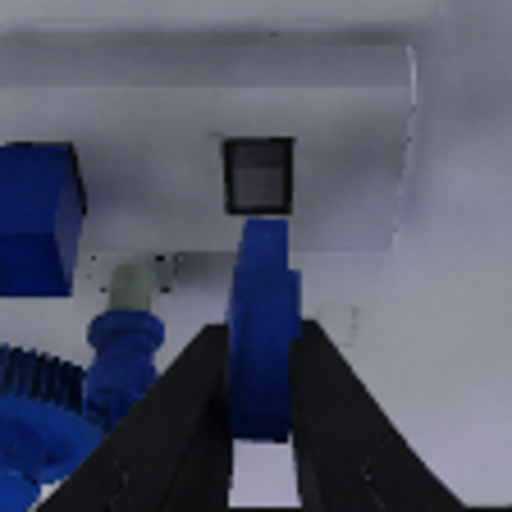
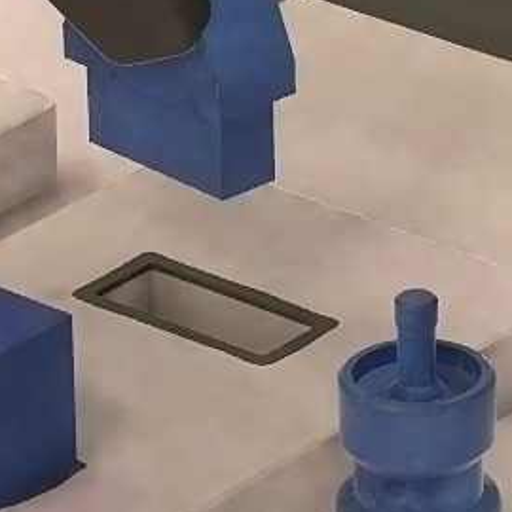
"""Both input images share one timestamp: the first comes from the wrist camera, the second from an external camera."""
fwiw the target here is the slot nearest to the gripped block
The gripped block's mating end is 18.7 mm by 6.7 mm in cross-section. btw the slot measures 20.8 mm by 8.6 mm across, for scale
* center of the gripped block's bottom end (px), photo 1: (259, 250)
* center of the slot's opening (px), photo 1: (258, 178)
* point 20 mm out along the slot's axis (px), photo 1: (258, 294)
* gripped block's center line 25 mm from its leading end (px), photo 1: (258, 418)
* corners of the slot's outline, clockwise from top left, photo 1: (231, 144), (284, 143), (283, 211), (234, 211)
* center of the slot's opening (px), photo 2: (206, 308)
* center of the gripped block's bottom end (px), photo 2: (181, 160)
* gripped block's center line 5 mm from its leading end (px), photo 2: (180, 111)
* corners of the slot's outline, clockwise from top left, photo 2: (92, 293), (151, 261), (322, 323), (263, 356)
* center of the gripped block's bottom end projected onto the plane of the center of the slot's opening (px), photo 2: (184, 299)
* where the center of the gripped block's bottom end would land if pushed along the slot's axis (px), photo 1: (259, 169)

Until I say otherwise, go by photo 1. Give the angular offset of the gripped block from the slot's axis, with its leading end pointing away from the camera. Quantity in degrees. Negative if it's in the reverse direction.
+1

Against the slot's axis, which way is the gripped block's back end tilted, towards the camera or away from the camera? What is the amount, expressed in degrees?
towards, 1°

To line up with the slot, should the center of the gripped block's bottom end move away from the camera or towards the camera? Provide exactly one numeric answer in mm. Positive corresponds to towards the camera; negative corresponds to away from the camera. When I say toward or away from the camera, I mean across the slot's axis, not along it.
-2.9

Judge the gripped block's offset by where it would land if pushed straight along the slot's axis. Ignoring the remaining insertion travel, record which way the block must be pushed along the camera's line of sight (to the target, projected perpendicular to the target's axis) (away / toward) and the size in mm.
Away, 2.9 mm

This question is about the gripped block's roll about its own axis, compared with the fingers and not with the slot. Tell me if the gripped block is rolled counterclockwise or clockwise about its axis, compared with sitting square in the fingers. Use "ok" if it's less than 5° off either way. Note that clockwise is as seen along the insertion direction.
clockwise

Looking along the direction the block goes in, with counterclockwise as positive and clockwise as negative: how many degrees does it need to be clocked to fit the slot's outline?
8°

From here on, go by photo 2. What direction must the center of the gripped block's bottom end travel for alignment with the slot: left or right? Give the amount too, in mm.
right, 2.1 mm

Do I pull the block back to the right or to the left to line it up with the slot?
right
